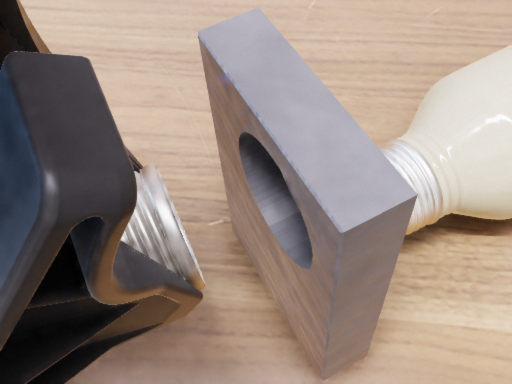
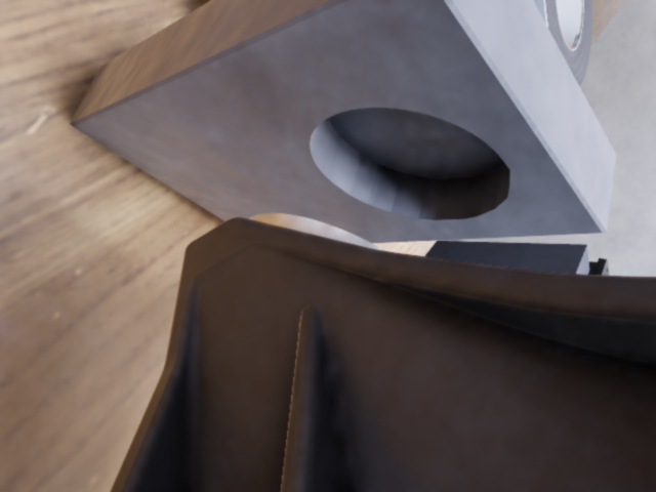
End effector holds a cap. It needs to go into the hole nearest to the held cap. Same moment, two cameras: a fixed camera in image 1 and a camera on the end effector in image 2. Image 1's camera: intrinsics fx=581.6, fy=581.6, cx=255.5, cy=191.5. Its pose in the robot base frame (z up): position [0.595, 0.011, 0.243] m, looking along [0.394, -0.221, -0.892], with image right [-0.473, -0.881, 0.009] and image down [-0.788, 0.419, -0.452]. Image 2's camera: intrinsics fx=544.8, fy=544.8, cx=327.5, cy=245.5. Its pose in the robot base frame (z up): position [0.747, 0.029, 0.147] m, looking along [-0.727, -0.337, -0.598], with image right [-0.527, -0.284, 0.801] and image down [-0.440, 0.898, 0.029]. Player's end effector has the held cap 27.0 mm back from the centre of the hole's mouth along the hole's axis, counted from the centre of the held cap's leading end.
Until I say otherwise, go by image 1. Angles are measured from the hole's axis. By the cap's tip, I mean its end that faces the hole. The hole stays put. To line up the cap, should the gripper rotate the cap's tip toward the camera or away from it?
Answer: Rotate the tip 6° away from the camera.
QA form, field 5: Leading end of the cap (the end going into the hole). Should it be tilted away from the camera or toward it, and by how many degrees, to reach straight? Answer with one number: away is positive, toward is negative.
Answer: 6°
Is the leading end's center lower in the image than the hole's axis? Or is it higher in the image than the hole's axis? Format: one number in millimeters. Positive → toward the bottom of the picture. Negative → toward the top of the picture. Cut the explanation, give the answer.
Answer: -5.5
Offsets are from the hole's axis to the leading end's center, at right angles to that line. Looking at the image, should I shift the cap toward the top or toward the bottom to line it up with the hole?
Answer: Shift it toward the bottom of the image.
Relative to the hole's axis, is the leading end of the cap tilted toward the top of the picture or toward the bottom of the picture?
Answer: Down
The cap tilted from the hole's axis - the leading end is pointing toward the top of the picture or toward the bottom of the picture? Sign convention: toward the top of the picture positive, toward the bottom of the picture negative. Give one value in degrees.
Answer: -3
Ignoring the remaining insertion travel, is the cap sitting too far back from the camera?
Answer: Yes.
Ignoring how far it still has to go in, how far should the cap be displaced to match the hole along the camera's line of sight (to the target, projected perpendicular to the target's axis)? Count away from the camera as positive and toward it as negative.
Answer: -6.9 mm
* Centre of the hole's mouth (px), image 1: (273, 201)
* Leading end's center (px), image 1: (180, 225)
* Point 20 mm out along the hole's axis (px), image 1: (212, 230)
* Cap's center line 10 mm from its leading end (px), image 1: (148, 238)
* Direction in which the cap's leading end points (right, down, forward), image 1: [0.92, -0.38, 0.11]
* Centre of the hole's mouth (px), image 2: (406, 172)
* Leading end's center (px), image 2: (338, 269)
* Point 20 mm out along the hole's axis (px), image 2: (383, 254)
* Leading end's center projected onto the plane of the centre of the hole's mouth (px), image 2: (373, 153)
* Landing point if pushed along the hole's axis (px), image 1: (260, 187)
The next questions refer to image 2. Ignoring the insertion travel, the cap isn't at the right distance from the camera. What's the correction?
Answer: Move it farther from the camera.
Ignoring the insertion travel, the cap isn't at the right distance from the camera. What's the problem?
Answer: It's too close to the camera.
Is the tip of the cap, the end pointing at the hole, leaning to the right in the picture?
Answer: Yes
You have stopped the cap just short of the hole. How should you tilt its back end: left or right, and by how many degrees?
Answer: Right, 7°
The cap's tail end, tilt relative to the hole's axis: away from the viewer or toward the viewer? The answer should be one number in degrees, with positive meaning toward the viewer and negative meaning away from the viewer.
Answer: 1
